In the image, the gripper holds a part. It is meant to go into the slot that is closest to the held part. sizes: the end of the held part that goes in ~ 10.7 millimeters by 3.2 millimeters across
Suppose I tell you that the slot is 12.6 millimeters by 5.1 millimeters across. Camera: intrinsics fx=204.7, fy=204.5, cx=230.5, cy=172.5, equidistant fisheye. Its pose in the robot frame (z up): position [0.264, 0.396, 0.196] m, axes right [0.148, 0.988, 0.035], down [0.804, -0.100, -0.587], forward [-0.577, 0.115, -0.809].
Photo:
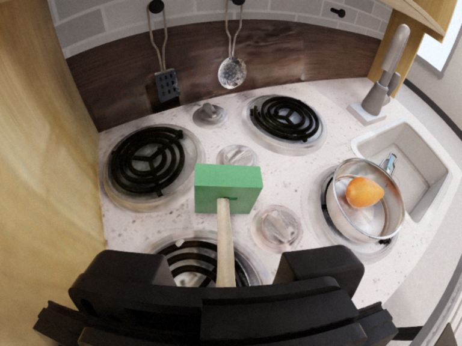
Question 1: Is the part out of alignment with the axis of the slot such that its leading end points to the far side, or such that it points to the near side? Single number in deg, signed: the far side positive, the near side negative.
1
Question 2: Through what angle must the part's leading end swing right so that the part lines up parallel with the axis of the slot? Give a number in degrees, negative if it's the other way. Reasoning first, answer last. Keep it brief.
Leading end at (222, 199)
50 mm back along its center line: (224, 254)
If it were straight, that would be at (224, 254)
The difference has a component of 0.9 px left
At about 1.28 px/mm, that's 0.9 / 1.28 = 0.7 mm
Its back end leans asin(0.7 / 50) = 1° that way, so its leading end points right
So: -1
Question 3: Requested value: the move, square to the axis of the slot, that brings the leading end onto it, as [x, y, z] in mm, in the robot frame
[0.7, 6.6, -0.6]
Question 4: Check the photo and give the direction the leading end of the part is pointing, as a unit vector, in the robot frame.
[-0.99, 0.11, -0.01]
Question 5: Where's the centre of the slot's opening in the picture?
(230, 198)
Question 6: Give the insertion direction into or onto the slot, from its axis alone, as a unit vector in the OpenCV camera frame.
[-0.05, -0.81, 0.59]
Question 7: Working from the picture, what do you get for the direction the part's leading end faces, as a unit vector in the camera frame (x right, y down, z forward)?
[-0.04, -0.80, 0.60]
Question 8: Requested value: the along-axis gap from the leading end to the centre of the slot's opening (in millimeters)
0.5
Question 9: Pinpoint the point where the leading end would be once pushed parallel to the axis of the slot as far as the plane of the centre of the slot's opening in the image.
(222, 198)
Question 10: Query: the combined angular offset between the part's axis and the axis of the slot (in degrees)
1
